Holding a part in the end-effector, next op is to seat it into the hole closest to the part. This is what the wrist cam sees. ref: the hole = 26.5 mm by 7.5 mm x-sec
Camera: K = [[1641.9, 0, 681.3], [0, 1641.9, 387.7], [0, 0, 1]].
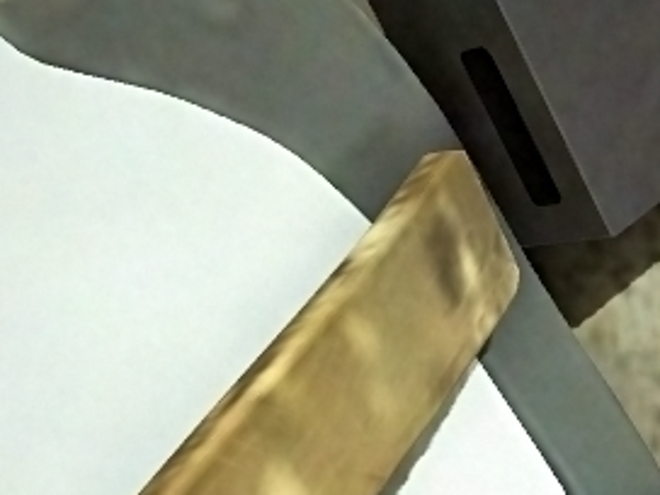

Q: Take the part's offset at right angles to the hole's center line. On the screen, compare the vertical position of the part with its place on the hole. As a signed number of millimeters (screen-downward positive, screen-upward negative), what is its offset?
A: +7.7 mm
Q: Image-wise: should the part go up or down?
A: Up
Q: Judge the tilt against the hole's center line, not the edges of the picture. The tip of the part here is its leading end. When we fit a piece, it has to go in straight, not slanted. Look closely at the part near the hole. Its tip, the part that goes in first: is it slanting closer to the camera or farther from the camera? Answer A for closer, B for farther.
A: B
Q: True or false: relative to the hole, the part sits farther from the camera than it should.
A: True
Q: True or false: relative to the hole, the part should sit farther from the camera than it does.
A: False
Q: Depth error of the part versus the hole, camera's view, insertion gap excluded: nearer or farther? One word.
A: farther
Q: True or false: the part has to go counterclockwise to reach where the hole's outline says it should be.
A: True.
